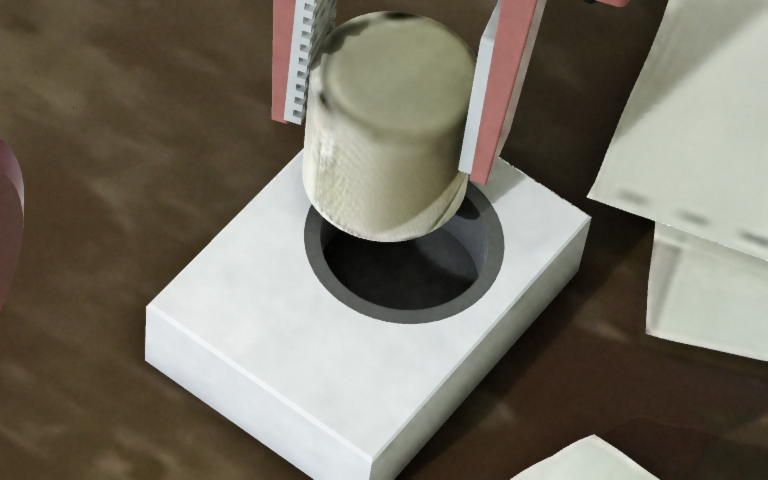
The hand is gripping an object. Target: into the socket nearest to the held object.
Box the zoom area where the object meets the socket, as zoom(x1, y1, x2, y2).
zoom(190, 0, 560, 370)
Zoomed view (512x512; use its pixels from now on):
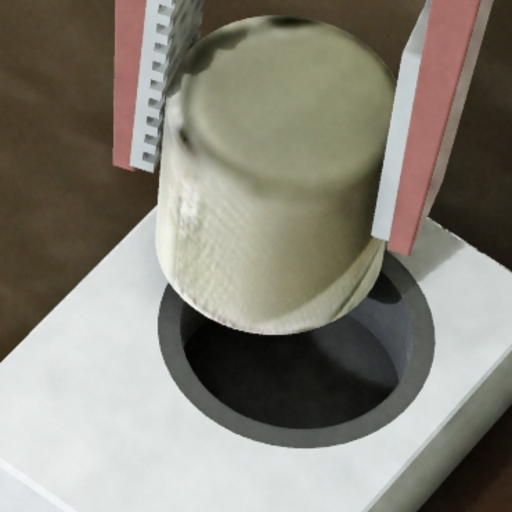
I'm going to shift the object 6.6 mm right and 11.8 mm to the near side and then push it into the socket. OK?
Not yet. Swing the object's top 3 deg to the near side, pivoting on its bottom. Then make that move, and guide it straight in.
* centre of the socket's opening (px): (296, 330)
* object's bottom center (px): (268, 248)
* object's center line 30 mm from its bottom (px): (282, 131)
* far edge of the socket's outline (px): (310, 237)
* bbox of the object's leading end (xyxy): [155, 159, 382, 339]
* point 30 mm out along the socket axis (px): (313, 224)
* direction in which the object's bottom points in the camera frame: [-0.07, 0.60, 0.80]
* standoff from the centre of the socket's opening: 5.6 mm
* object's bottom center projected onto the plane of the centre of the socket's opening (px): (266, 267)
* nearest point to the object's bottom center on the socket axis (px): (299, 311)
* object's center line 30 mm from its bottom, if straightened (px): (284, 139)
